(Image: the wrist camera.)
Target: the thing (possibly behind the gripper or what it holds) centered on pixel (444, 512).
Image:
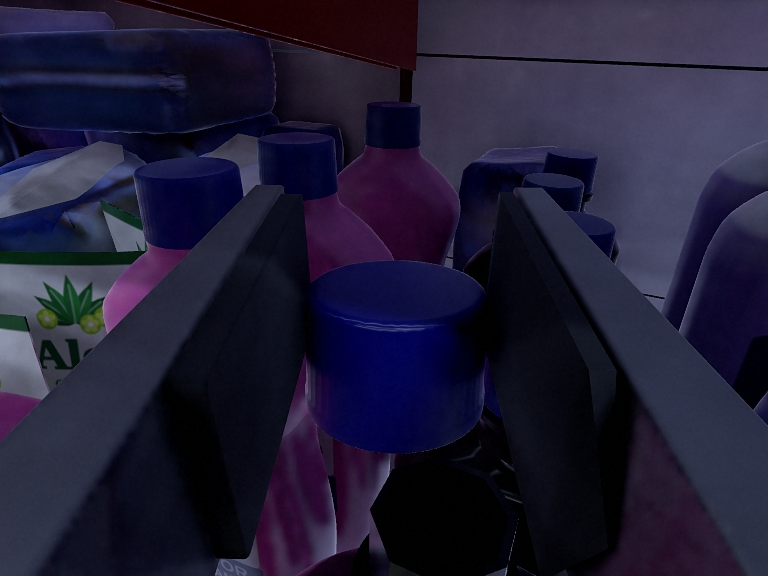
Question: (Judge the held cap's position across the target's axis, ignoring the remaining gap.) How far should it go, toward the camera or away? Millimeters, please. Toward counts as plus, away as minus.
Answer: +10.0 mm
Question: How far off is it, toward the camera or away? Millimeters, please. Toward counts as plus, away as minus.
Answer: -10.0 mm
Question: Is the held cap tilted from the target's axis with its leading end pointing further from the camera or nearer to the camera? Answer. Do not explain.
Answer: Nearer
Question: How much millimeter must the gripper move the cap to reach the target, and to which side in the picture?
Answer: 9.2 mm to the right
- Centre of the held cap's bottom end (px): [394, 395]
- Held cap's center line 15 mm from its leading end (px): [395, 310]
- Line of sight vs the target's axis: 38.0°
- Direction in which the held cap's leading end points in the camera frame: [-0.01, 0.93, 0.37]
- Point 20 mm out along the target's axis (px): [455, 415]
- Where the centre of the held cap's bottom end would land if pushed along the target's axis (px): [392, 457]
